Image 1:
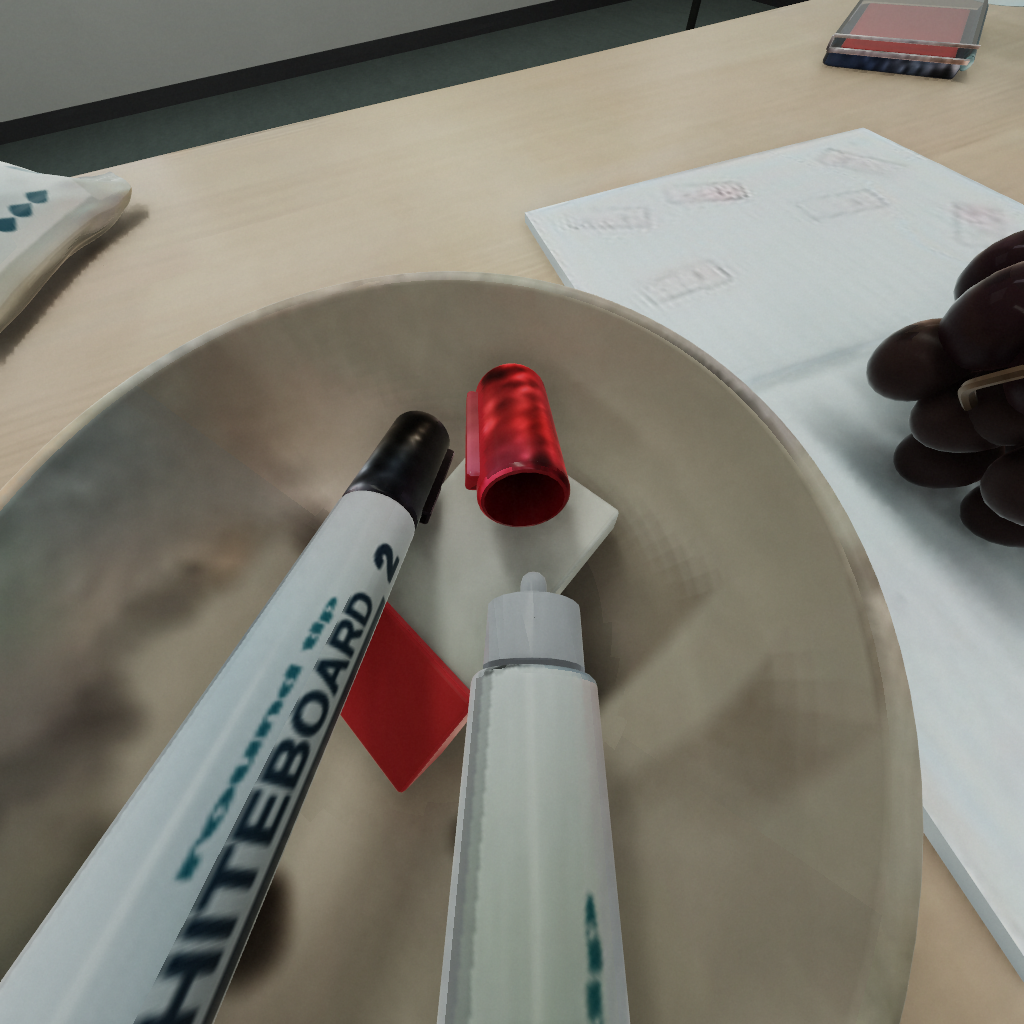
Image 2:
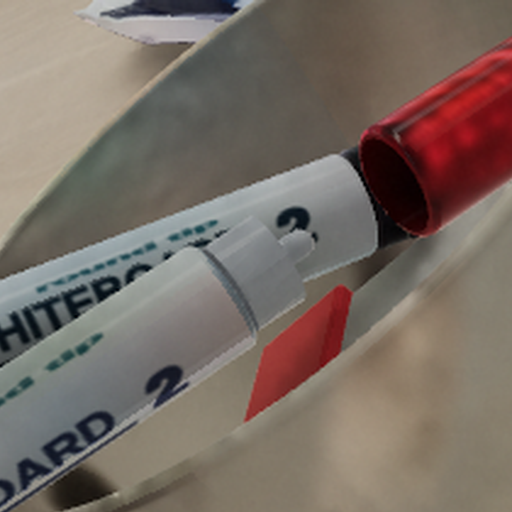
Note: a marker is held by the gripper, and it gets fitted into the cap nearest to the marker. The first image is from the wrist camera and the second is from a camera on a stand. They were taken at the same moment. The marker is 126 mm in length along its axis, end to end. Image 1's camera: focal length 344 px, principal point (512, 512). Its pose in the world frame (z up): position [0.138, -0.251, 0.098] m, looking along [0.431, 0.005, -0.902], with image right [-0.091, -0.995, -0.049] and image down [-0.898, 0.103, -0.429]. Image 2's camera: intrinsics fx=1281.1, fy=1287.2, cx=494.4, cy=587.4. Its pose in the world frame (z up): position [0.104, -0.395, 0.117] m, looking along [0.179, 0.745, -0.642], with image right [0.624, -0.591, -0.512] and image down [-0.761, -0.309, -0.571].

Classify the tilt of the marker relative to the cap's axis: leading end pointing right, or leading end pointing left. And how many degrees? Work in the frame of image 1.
Right, 7 degrees

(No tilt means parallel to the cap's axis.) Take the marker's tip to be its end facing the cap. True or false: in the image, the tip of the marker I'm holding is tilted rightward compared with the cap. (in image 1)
True

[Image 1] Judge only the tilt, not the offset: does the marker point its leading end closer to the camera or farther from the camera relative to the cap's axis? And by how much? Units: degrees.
Closer, 2 degrees

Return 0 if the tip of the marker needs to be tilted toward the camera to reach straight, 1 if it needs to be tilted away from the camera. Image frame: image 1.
1

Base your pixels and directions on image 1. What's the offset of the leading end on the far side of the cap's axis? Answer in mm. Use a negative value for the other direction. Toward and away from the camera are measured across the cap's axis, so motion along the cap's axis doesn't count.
-0.6
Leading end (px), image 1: (533, 572)
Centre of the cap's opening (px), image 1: (524, 501)
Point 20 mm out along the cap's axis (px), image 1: (541, 625)
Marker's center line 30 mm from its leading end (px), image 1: (532, 911)
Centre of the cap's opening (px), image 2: (394, 186)
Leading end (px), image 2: (311, 236)
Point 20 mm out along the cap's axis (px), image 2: (268, 270)
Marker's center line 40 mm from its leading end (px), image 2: (29, 423)
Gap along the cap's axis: 13.1 mm
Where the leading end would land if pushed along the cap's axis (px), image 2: (392, 181)
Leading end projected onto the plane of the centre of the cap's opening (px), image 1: (523, 499)

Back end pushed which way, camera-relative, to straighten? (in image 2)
Toward the camera.
